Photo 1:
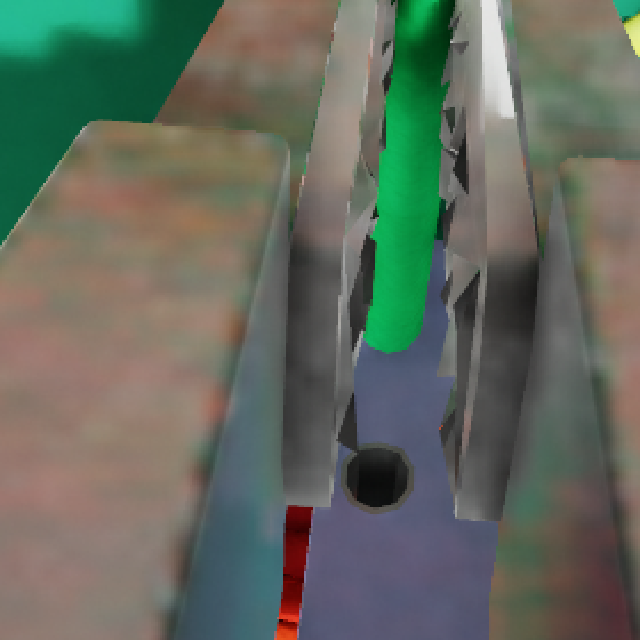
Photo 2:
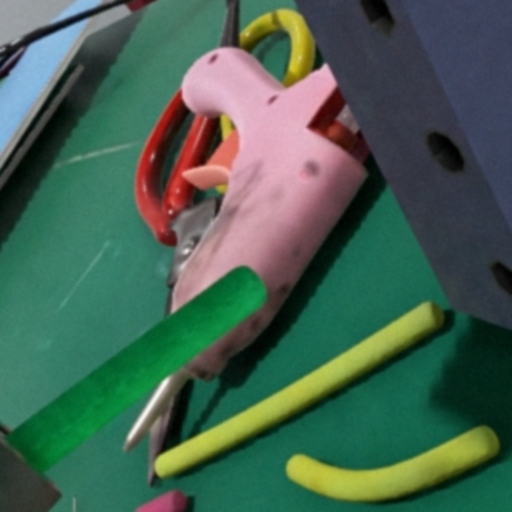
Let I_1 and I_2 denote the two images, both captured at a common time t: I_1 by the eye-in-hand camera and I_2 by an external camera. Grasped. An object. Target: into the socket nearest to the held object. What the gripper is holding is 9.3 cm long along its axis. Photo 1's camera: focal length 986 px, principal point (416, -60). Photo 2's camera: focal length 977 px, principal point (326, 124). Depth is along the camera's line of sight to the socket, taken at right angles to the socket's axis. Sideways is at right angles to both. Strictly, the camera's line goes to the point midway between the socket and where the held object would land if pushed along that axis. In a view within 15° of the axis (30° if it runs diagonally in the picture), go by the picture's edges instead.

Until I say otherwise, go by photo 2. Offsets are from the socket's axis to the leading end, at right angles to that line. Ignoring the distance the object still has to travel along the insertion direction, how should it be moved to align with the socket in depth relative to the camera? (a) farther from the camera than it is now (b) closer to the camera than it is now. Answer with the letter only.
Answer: a
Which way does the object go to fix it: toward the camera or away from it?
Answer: Away from the camera, 1 mm.
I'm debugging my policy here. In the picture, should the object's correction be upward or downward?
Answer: Downward
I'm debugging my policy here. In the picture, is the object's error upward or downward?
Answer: Upward
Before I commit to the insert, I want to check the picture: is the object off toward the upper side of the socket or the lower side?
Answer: It's off toward the upper side in the picture.
